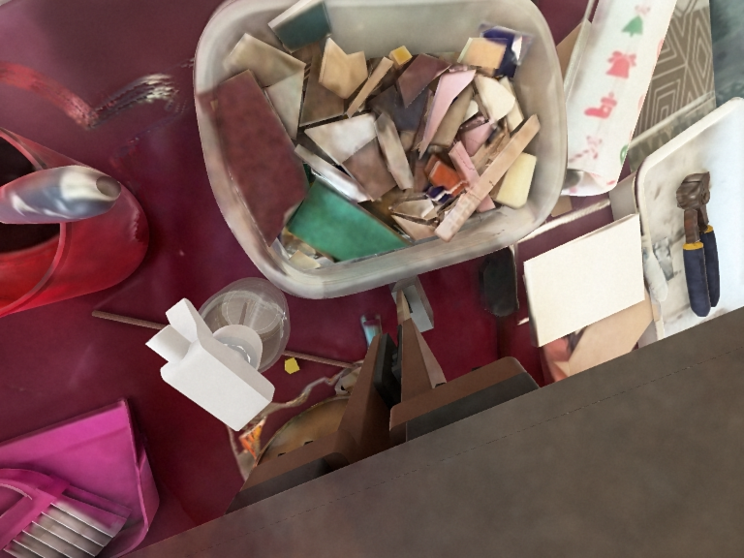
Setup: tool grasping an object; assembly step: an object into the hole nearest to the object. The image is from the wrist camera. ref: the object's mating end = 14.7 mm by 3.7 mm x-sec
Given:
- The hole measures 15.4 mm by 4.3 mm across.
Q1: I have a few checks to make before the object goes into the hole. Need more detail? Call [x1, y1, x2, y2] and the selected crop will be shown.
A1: [330, 230, 430, 330]
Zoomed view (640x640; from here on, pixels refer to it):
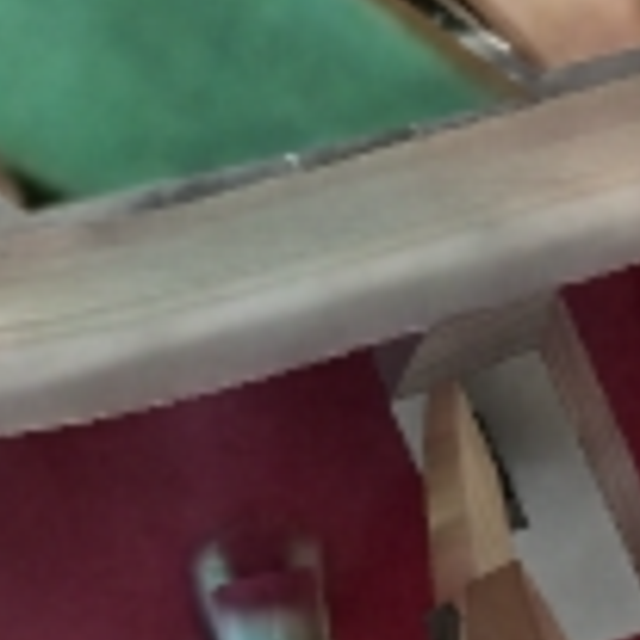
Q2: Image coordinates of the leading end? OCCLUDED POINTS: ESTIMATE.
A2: [462, 429]
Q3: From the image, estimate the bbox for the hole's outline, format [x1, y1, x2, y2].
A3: [445, 410, 530, 538]
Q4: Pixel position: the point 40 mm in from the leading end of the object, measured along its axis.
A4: [472, 547]
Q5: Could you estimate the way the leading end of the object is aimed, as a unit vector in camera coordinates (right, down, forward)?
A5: [0.08, -0.22, 0.97]
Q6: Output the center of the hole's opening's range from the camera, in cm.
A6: 21.5 cm
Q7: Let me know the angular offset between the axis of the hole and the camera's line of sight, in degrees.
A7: 17.6°
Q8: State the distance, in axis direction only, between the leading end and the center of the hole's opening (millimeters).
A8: 2.0 mm
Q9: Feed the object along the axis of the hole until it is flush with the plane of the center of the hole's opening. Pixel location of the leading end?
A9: [463, 424]
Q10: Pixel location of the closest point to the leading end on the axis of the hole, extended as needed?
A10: [486, 480]
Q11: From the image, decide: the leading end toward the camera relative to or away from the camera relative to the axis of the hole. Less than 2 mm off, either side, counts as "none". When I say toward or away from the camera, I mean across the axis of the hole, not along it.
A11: Toward
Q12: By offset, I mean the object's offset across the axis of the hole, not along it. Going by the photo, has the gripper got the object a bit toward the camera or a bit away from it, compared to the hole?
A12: A bit toward the camera, 5.0 mm.
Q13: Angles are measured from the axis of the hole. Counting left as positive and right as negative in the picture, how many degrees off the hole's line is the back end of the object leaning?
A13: -7.0°
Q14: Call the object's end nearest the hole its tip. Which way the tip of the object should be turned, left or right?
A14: It should be turned to the right.
